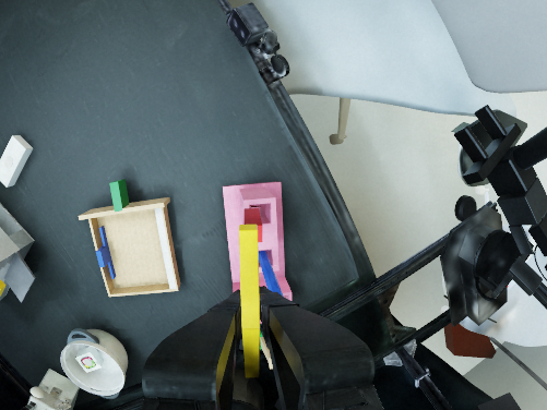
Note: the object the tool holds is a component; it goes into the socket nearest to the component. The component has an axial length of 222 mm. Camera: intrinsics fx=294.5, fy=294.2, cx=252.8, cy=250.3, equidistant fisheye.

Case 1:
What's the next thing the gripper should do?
Swing the component's rear end 4 deg right, pivoting on its leading end. Roll it 3 deg counterclockwise, as seen from its rear end. Shift the component 10.8 mm right and 2.1 mm toward the bottom of the picture. Then push it straight in.
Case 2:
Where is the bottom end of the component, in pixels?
[251, 215]
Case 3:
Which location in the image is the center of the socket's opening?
[260, 214]
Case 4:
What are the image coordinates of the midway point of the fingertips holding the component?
[249, 295]
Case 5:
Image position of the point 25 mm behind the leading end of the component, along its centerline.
[252, 222]
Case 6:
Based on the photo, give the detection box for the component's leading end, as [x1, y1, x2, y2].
[243, 208, 259, 222]
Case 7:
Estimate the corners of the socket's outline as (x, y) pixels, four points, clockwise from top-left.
[249, 205], [270, 203], [271, 223], [251, 225]
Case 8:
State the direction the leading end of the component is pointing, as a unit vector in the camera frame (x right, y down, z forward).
[-0.03, -0.37, 0.93]
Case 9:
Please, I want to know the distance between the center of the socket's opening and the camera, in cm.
31.1 cm
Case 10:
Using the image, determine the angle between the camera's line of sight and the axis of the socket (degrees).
15
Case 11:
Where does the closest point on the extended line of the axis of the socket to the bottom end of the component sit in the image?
[262, 217]
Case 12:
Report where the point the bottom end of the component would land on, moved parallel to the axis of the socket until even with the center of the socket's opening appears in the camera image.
[250, 212]
